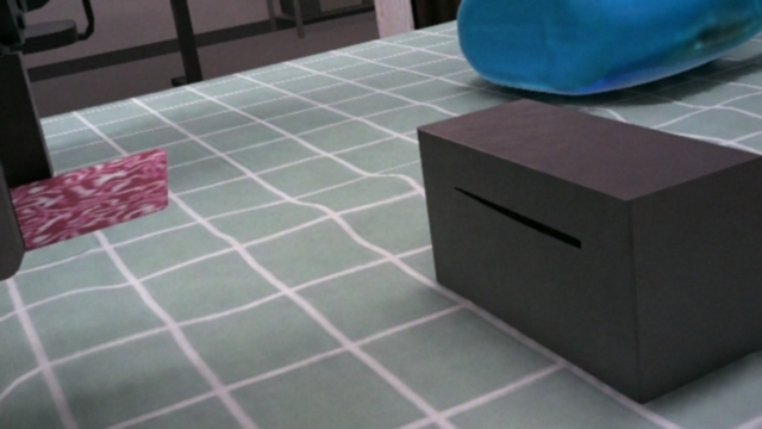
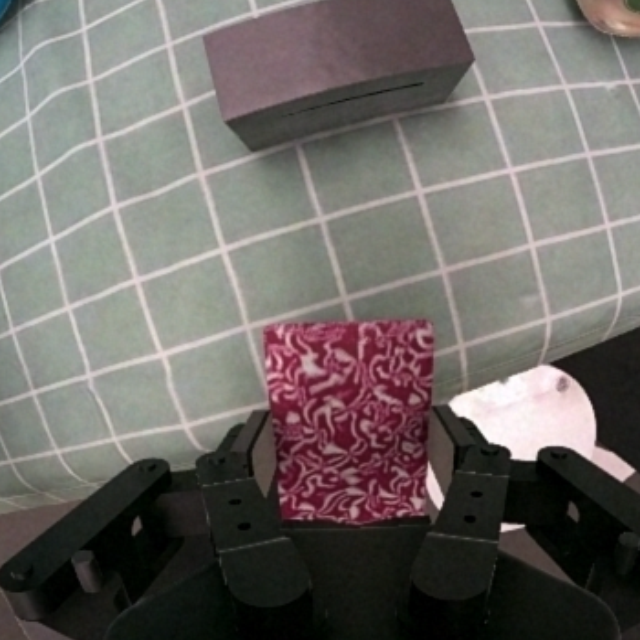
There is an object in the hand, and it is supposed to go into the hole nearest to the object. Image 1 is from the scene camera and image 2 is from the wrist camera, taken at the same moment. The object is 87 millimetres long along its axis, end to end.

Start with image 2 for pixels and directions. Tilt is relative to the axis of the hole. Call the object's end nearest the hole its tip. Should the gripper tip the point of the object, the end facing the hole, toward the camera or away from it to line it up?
Away from it
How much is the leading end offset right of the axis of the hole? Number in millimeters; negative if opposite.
-23
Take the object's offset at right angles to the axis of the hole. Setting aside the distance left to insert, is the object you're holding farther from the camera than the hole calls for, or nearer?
Nearer
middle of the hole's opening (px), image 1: (511, 215)
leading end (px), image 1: (167, 174)
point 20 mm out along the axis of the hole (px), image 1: (445, 236)
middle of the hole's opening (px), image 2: (353, 98)
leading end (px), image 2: (348, 321)
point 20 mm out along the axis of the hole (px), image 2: (367, 144)
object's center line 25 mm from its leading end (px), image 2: (350, 392)
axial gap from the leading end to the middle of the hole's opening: 80 mm
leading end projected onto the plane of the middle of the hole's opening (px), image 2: (282, 90)
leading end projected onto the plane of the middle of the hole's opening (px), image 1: (451, 101)
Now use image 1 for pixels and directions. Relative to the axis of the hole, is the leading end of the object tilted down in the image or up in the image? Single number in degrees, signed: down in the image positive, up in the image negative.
0
